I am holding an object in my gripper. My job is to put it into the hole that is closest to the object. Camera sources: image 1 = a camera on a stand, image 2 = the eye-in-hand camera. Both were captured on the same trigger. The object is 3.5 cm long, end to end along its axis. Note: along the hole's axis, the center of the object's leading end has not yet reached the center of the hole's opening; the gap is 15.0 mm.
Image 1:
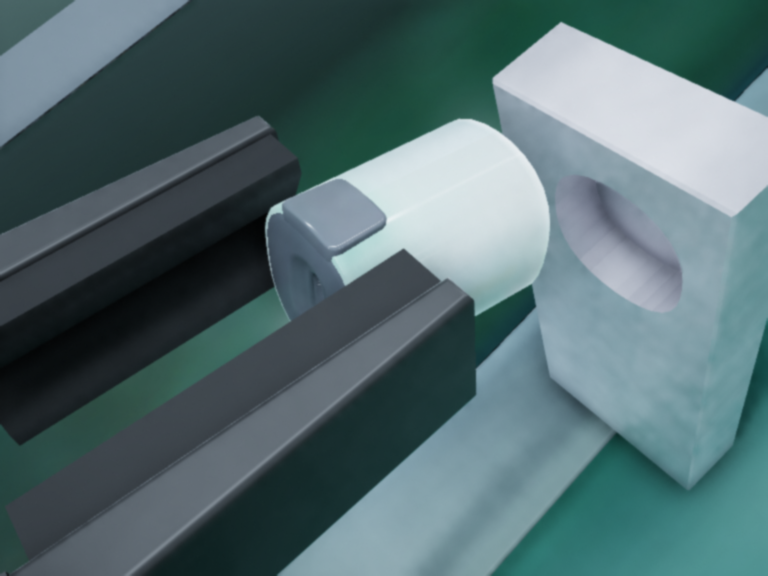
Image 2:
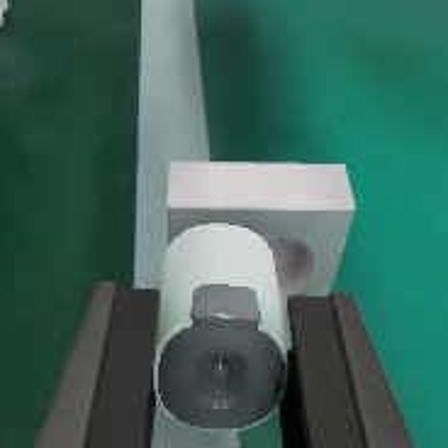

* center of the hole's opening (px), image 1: (615, 245)
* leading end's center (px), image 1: (487, 206)
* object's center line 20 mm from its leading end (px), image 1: (392, 256)
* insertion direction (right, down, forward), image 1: [0.74, -0.64, 0.19]
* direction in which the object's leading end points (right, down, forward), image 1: [0.79, -0.43, 0.43]
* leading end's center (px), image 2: (217, 277)
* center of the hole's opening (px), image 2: (262, 271)
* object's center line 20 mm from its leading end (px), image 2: (219, 329)
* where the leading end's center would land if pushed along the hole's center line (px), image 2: (216, 232)
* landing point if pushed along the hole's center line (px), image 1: (551, 151)
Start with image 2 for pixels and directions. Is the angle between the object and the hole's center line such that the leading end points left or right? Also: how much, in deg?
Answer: 1° left
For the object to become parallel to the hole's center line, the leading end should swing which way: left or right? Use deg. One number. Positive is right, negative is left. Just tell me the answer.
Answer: 1
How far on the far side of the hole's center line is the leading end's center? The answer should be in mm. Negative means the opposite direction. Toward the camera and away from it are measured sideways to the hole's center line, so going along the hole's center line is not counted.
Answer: -16.7
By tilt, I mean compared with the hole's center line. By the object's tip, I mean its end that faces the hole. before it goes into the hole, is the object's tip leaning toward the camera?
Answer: no
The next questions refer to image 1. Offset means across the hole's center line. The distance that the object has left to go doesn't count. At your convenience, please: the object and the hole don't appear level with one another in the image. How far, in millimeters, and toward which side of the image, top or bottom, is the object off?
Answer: Toward the top, 19.4 mm
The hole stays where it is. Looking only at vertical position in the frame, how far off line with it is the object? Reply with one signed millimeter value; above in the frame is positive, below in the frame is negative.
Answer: +19.4 mm
